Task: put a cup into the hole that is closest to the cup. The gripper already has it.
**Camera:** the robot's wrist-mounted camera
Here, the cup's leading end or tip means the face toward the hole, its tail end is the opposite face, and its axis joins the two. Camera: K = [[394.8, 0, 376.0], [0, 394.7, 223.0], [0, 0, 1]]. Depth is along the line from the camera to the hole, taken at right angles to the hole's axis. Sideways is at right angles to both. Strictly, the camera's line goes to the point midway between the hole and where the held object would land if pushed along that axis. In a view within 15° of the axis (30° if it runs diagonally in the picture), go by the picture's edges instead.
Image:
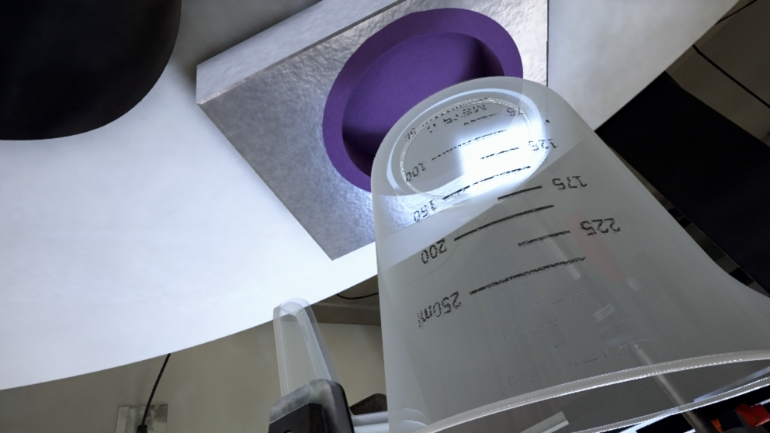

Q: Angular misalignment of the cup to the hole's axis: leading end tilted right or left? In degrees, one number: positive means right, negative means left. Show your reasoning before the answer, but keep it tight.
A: Leading end at [465, 154]
50 mm back along its center line: [516, 280]
If it were straight, that would be at [542, 269]
The difference has a component of 28.6 px left
At about 3.83 px/mm, that's 28.6 / 3.83 = 7.5 mm
Its tail end leans asin(7.5 / 50) = 9° that way, so its leading end points right
Answer: 9
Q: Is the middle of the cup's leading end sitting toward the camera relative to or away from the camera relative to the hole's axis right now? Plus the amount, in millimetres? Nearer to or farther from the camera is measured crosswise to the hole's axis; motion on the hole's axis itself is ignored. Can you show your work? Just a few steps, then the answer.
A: Leading end at [465, 154], hole at [425, 119]
Gap along the axis ≈ 38.9 mm
Pushed straight in, it lands at [425, 95]
Its miss has a component of 19.2 px toward the camera
Scale that way ≈ 1.86 px/mm
Offset = 19.2 / 1.86 = 10.3 mm
Answer: Toward, 10.3 mm
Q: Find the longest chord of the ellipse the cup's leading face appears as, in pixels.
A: 189 px
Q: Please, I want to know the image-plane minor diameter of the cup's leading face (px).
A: 123 px
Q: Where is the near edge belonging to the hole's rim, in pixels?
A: [381, 54]
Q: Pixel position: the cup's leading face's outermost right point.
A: [554, 108]
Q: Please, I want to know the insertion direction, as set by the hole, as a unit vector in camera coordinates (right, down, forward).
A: [-0.27, -0.73, 0.63]
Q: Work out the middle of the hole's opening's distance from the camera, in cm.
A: 17.8 cm
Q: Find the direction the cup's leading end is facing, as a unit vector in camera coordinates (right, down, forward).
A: [-0.15, -0.79, 0.59]
